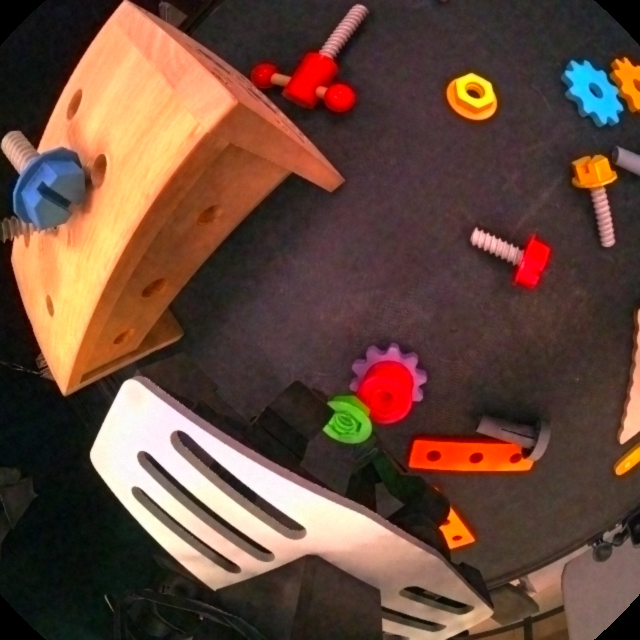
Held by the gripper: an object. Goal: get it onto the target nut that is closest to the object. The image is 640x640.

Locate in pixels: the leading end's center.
(350, 410)
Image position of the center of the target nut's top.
(383, 401)
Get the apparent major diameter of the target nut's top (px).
57
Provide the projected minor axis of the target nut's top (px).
48
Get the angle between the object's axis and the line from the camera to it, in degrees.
46
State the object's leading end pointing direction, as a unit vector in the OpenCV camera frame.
[0.40, -0.41, 0.82]
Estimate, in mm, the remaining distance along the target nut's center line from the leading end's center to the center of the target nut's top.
2.5 mm
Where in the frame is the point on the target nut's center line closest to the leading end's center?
(383, 403)
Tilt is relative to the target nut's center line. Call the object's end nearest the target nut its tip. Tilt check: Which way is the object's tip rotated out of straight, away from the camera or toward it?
The tip is rotated 11° toward the camera.
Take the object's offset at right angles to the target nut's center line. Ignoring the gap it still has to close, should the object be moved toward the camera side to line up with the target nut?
Yes
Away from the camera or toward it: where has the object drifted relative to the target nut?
Away from it
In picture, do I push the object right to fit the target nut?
Yes
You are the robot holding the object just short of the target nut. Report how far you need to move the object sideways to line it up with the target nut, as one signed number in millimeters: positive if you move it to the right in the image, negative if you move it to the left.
+18.1 mm
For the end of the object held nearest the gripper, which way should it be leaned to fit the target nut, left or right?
right
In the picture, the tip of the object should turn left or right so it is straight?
left
